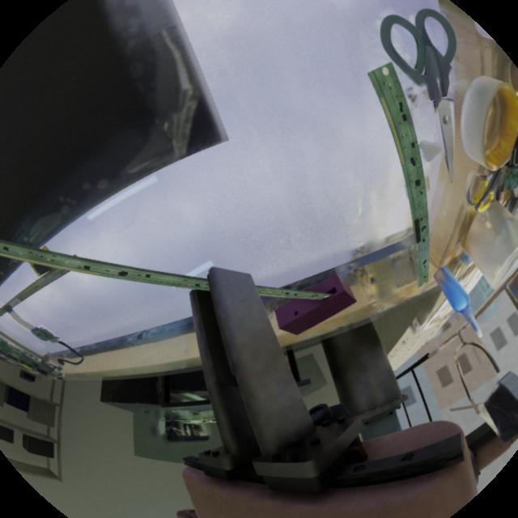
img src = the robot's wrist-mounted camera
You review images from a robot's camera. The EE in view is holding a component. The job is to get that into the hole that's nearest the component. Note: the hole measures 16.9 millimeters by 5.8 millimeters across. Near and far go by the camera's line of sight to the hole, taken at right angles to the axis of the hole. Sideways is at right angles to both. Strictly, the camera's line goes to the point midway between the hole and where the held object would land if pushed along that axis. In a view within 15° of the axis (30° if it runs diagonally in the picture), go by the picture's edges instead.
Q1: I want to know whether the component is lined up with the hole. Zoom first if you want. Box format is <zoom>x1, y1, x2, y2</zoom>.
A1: <zoom>270, 240, 370, 340</zoom>
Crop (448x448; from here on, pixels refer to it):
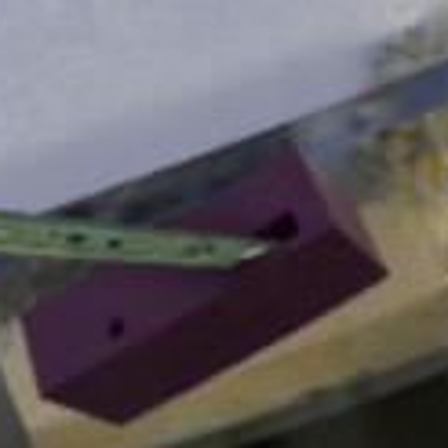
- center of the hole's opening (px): (262,241)
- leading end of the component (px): (253,253)
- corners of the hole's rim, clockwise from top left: (225,250), (291,209), (301,231), (234,272)
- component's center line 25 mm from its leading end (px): (191,249)
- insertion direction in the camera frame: [0.66, 0.44, 0.61]
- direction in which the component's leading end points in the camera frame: [0.71, 0.17, 0.68]
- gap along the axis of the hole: 2 mm
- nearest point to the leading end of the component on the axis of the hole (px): (257,237)
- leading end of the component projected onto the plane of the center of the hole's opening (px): (258,257)
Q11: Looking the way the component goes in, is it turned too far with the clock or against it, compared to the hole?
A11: With it
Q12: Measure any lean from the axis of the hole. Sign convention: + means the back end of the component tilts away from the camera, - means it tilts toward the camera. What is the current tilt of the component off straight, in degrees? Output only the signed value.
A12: -8
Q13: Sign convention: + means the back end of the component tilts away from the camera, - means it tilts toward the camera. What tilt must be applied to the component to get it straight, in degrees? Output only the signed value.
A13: +8
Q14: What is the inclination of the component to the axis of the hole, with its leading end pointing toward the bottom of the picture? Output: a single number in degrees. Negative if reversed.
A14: -14
